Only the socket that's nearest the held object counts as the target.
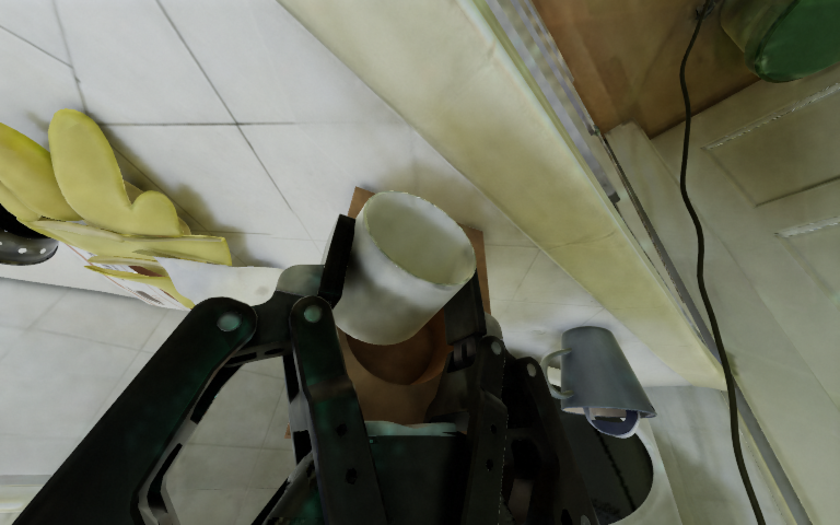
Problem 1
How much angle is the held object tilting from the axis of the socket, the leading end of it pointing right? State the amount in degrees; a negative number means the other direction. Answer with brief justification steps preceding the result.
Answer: Leading end at [376, 294]
50 mm back along its center line: [422, 239]
If it were straight, that would be at [409, 248]
The difference has a component of 13.6 px right
At about 2.32 px/mm, that's 13.6 / 2.32 = 5.9 mm
Its back end leans asin(5.9 / 50) = 7° that way, so its leading end points left
Answer: -7

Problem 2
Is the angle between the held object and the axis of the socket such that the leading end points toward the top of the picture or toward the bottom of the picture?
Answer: down

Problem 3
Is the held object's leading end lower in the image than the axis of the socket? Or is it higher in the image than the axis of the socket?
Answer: higher

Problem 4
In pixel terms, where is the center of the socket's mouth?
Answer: [404, 325]

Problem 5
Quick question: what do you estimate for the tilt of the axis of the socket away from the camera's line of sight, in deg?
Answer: 26°

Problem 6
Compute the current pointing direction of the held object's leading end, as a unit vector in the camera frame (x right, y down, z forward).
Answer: [-0.50, 0.55, 0.67]

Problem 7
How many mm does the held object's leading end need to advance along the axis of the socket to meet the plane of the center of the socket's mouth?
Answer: 6.9 mm

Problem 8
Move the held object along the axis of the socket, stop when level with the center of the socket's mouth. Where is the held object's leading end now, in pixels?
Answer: [372, 299]
